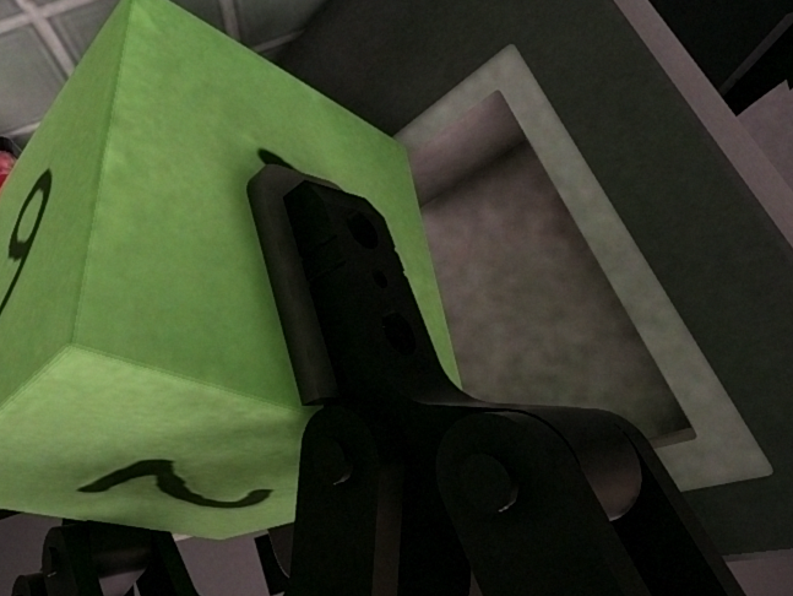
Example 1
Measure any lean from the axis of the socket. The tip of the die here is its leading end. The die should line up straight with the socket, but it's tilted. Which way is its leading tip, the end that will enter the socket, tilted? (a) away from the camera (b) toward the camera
b
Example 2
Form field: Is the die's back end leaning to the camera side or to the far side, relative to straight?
The back end leans 4° to the far side.
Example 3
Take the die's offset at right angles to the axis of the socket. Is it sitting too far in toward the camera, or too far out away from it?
Too far out away from it
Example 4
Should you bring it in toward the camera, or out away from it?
In toward the camera
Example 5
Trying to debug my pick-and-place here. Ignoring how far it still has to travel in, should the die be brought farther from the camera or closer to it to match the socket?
Closer
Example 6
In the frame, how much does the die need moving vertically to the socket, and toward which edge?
5 mm, toward the top edge
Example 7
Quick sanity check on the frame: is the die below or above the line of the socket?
Below
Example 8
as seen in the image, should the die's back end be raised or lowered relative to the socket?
it should be lowered.
